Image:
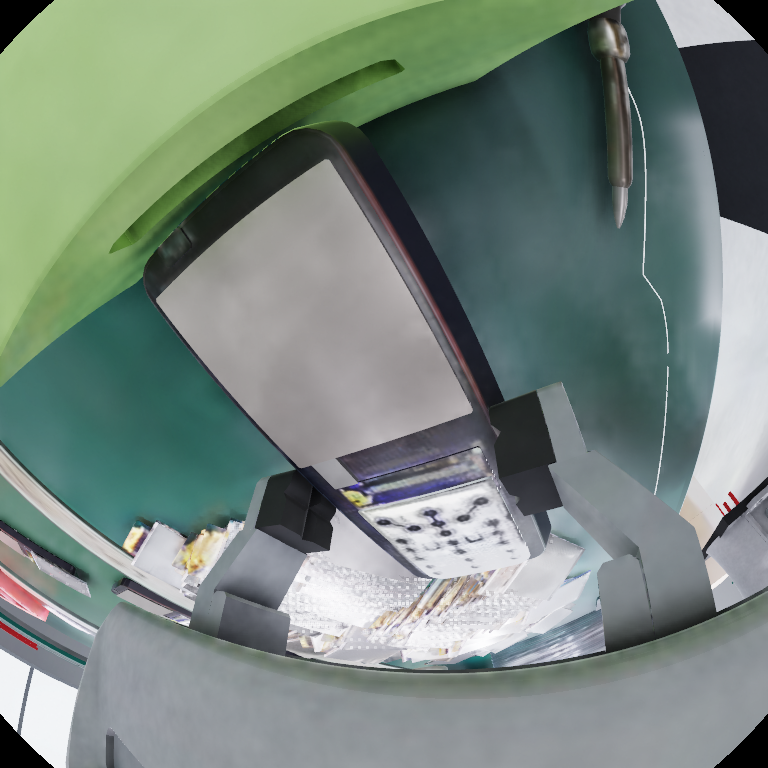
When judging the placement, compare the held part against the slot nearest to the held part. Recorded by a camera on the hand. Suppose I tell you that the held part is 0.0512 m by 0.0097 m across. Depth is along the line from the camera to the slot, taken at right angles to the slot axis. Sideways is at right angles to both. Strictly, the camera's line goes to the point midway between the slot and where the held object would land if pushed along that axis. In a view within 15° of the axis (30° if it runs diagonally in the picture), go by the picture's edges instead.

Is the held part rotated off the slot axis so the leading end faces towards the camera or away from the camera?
away
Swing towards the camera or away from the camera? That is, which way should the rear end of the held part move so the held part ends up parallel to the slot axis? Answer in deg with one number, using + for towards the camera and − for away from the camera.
-4
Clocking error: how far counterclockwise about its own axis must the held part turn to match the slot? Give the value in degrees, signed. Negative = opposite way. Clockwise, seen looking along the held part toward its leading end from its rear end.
-14
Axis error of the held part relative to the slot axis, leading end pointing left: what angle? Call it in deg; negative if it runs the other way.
1
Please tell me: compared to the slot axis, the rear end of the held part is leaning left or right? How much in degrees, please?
right, 1°
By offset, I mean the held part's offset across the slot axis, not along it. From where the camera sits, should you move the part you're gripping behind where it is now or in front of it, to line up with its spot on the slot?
In front
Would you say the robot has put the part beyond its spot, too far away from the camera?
Yes
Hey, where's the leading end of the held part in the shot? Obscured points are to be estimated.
(217, 192)
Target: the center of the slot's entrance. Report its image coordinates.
(245, 143)
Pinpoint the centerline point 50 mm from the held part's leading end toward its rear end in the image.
(366, 403)
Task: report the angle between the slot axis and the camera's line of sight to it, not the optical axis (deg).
76°
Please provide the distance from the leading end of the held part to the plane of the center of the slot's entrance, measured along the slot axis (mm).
2 mm
